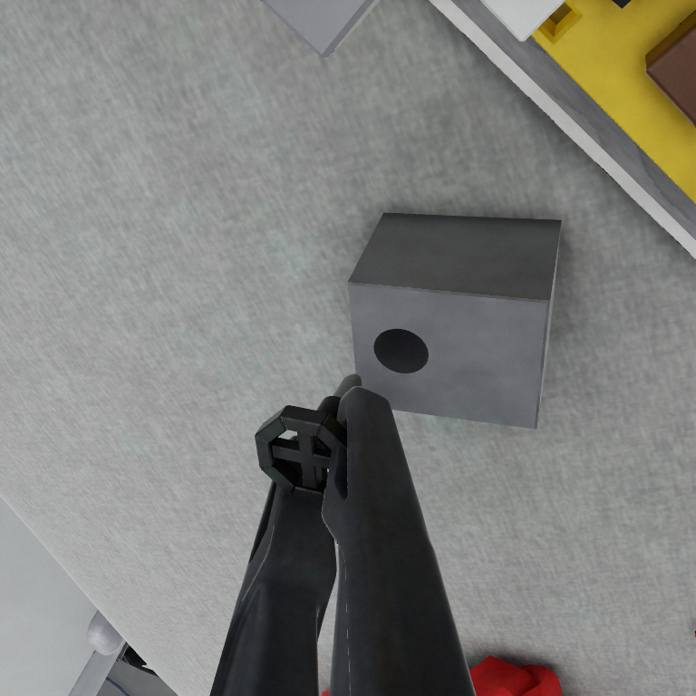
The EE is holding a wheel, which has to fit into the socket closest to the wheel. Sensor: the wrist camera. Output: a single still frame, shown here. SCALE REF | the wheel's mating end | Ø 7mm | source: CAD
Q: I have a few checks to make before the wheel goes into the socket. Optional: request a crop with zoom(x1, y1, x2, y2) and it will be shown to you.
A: zoom(280, 250, 510, 480)
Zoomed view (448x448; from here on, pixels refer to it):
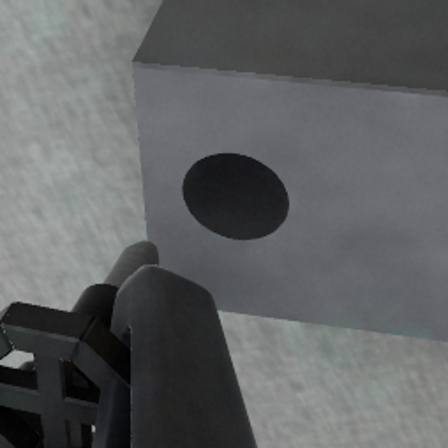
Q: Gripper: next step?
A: Tilt the wheel's tail end 5° to the right and 2° further from the camera, pivoting on its leading end. Move the wheel 7.0 mm to the right. Then guide it straight in.
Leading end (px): (147,249)
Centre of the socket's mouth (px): (235,197)
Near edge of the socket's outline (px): (251,157)
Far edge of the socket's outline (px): (219,235)
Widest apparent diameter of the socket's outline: 109 px
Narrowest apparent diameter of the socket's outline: 83 px
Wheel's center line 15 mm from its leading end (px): (97,332)
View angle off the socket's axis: 40°
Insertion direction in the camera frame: [0.28, -0.60, 0.75]
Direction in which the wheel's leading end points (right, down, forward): [0.35, -0.54, 0.77]
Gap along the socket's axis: 15.3 mm
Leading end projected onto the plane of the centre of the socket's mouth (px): (182,167)
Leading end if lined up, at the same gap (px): (204,281)
